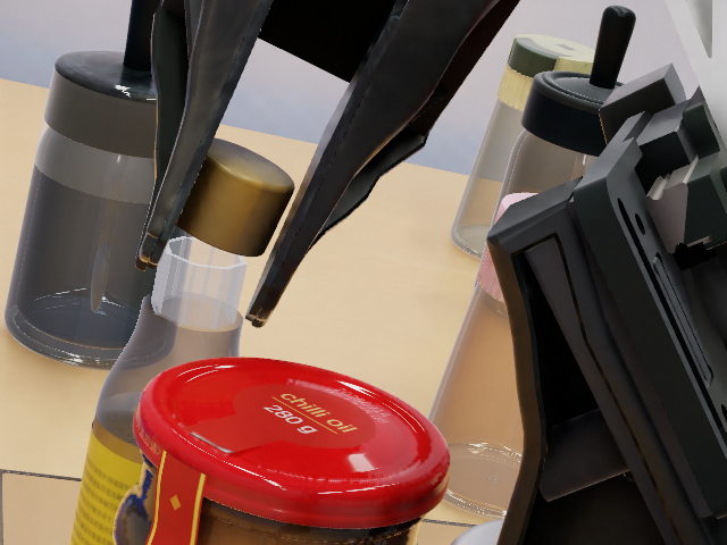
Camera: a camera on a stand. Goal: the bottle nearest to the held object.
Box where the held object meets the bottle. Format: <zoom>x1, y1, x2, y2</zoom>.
<zoom>120, 140, 280, 300</zoom>
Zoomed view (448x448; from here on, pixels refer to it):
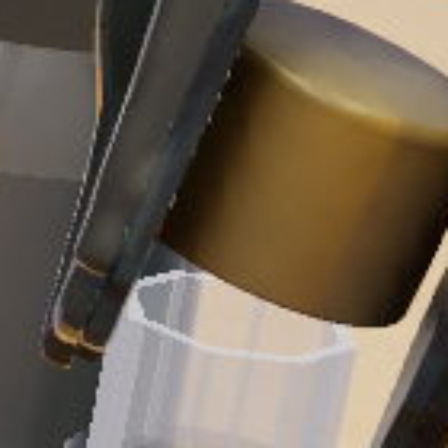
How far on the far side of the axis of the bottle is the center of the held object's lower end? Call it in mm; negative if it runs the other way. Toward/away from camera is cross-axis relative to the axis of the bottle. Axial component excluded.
6.9
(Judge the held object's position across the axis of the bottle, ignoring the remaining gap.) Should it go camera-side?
Yes.
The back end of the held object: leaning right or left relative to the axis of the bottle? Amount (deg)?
Right, 13°
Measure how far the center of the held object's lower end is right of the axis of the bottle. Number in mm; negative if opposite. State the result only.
1.0
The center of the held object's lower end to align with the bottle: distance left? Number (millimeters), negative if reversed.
1.0
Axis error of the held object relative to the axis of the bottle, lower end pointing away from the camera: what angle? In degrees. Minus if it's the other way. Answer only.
-2
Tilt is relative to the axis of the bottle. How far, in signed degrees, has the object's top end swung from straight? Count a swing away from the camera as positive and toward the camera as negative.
+2°
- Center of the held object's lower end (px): (262, 252)
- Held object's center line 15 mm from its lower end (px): (334, 101)
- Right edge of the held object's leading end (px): (405, 316)
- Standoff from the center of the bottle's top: 3.8 mm
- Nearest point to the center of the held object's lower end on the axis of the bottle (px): (245, 275)
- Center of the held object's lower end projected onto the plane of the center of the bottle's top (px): (254, 293)
